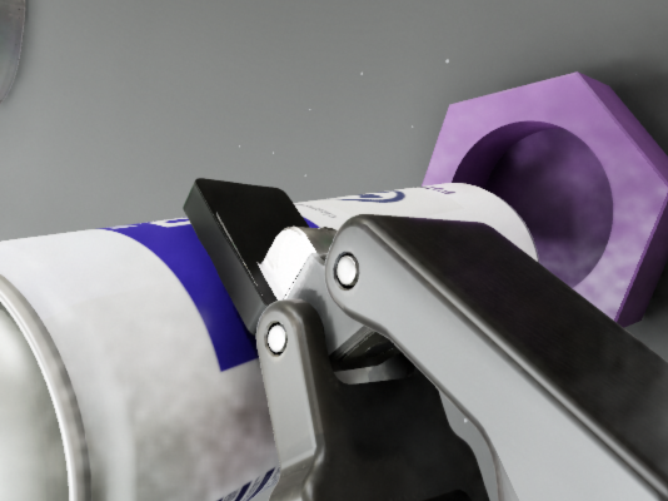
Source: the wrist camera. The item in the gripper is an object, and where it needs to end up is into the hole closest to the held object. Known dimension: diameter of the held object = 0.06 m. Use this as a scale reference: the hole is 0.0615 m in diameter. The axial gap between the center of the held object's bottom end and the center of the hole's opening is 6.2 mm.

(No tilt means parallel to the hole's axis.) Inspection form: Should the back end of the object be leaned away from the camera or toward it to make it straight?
The back end should be leaned 2° away from the camera.
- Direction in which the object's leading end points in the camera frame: [0.53, -0.10, 0.84]
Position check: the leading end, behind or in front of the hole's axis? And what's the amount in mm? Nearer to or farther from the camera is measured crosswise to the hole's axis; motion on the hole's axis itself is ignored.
21.9 mm behind
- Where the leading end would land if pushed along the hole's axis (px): [471, 266]
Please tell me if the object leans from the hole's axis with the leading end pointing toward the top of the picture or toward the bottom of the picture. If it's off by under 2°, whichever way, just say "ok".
Up
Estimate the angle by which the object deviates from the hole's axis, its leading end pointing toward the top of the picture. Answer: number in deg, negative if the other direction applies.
6
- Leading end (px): [463, 267]
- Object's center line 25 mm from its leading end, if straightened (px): [424, 271]
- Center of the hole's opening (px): [524, 210]
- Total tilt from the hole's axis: 6°
